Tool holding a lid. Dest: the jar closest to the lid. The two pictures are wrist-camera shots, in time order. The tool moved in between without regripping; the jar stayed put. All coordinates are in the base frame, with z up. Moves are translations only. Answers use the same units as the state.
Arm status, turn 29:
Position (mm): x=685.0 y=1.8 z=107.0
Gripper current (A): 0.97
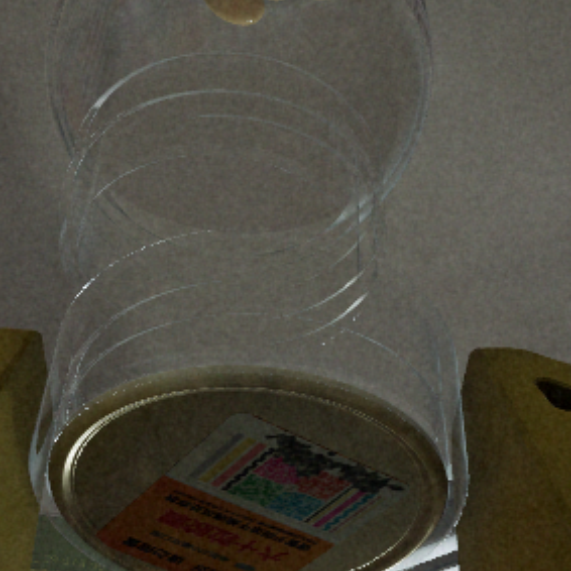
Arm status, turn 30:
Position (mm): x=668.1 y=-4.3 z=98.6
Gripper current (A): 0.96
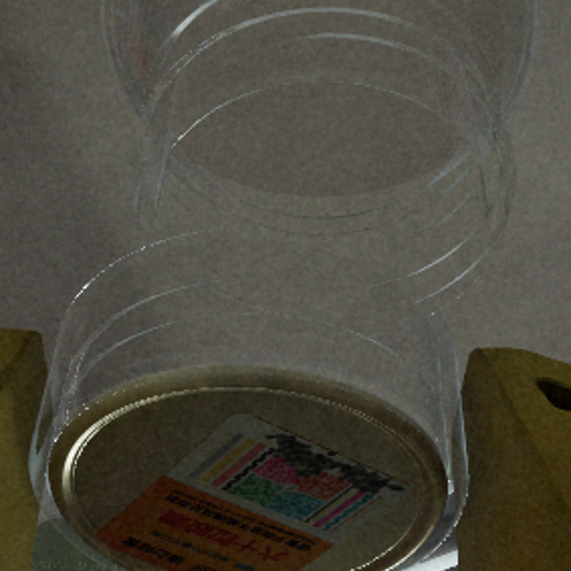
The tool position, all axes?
x=668.1 y=-4.3 z=98.6
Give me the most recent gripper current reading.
0.96 A
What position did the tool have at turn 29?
x=685.0 y=1.8 z=107.0
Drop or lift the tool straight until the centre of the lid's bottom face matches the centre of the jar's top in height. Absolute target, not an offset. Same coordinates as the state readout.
x=668.1 y=-4.3 z=94.9
